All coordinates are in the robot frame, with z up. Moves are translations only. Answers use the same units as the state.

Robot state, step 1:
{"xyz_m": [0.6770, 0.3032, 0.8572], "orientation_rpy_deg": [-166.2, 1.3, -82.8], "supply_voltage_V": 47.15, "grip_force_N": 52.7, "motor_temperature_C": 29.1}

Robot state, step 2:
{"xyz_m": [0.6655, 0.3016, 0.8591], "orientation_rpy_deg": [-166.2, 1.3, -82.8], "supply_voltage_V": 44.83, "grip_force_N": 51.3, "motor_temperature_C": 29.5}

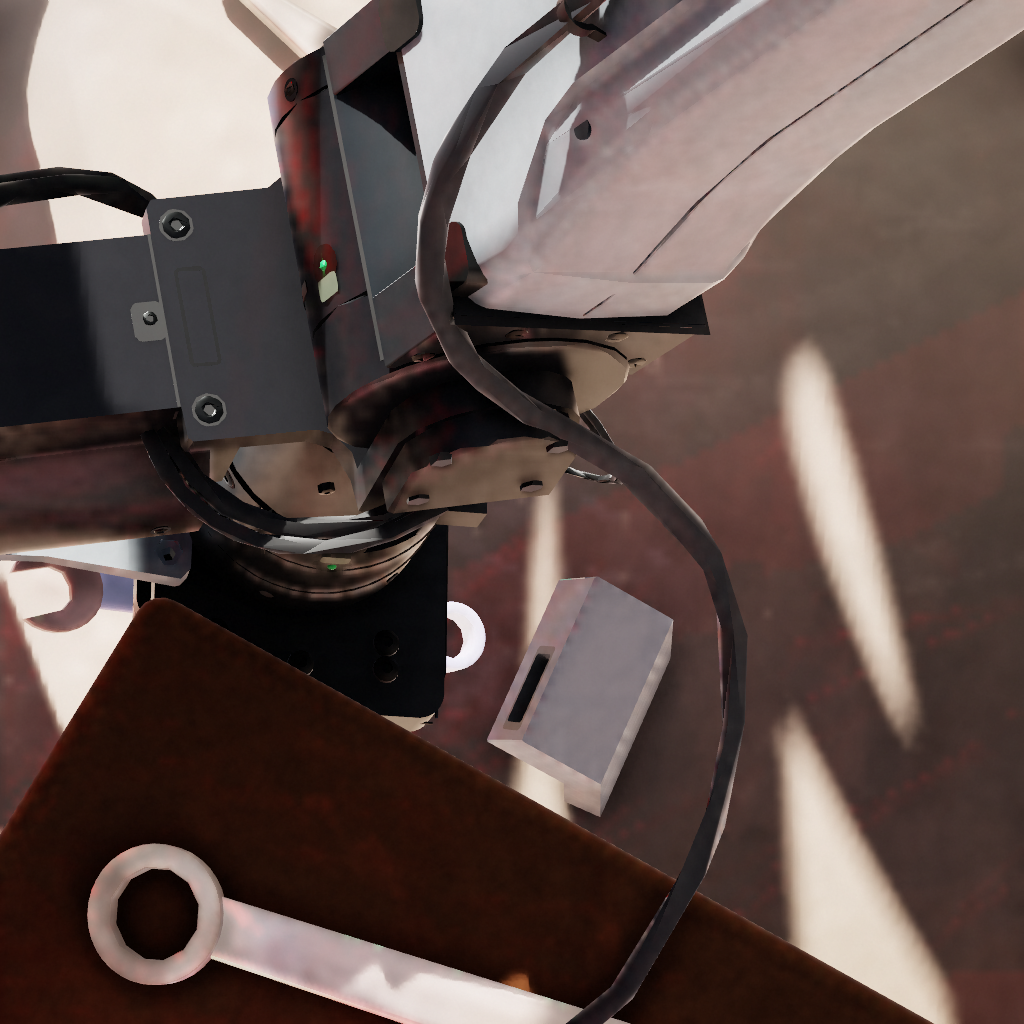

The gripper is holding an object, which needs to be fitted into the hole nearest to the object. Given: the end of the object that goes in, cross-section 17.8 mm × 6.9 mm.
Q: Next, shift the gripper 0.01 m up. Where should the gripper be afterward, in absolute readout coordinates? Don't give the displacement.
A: [0.6655, 0.3016, 0.8691]

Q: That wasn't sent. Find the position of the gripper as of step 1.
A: [0.6770, 0.3032, 0.8572]
